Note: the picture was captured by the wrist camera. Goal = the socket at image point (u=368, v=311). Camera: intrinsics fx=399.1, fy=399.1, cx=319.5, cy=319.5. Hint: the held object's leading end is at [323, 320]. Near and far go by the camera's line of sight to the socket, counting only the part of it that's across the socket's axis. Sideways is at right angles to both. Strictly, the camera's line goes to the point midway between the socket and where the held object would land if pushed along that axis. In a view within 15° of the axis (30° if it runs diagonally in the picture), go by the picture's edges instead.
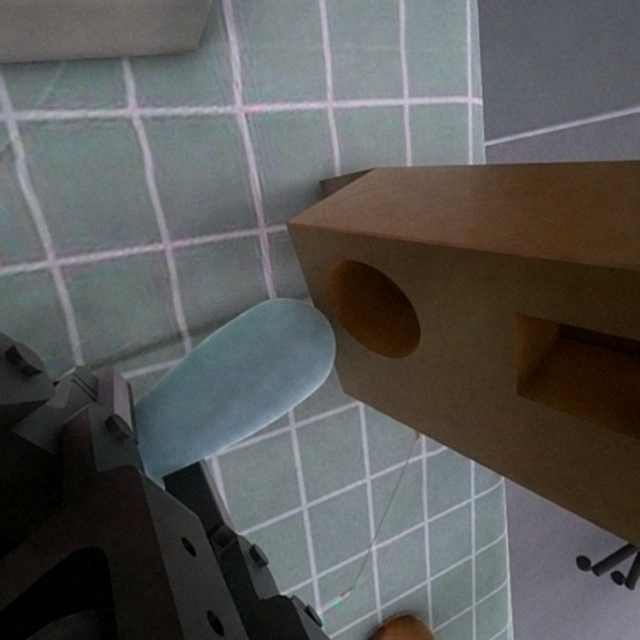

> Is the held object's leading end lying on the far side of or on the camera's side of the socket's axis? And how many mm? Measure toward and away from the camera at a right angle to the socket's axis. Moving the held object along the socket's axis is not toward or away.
far side, 20.3 mm

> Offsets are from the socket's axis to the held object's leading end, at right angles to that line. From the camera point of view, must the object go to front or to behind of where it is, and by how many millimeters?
To front, 20.3 mm

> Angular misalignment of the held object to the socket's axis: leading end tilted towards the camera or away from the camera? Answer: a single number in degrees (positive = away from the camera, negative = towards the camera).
-5.8

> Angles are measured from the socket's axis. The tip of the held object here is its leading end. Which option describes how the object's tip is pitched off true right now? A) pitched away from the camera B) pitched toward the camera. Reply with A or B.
B
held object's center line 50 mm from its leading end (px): [182, 420]
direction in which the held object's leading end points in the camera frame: [0.76, -0.53, 0.37]
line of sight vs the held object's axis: 67.7°
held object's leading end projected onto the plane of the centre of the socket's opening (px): [327, 318]
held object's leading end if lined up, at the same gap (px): [365, 314]
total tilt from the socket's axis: 6.9°
